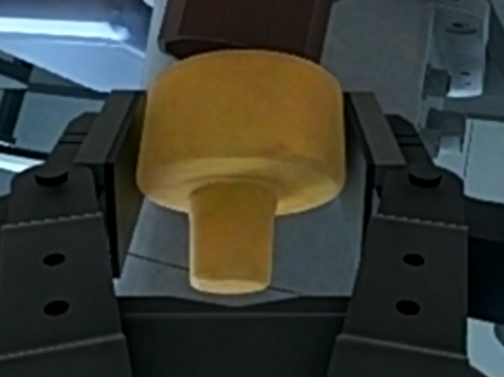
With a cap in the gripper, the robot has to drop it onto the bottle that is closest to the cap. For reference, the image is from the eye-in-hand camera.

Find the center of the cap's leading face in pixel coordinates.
[245, 92]
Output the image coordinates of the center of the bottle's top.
[236, 63]
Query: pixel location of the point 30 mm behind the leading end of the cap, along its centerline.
[244, 234]
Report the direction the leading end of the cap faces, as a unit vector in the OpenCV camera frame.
[-0.01, -0.89, 0.45]
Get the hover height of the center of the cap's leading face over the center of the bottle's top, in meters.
0.0061 m
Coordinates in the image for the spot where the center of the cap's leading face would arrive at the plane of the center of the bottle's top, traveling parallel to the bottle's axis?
[252, 64]
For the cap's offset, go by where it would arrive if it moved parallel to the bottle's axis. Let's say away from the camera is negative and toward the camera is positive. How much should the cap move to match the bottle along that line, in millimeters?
-2.8 mm
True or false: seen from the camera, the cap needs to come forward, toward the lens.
False
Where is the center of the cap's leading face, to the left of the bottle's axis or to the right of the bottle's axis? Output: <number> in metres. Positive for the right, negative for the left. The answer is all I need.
+0.0033
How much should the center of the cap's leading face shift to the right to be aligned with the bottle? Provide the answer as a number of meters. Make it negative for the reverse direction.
-0.0033
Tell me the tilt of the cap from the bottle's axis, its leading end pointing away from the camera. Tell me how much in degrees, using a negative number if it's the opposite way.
+15
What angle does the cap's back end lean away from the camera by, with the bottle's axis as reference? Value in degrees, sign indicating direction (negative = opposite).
-15
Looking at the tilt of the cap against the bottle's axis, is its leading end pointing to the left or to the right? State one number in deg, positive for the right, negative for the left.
-11
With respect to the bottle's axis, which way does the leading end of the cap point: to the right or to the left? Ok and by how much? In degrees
left, 11°
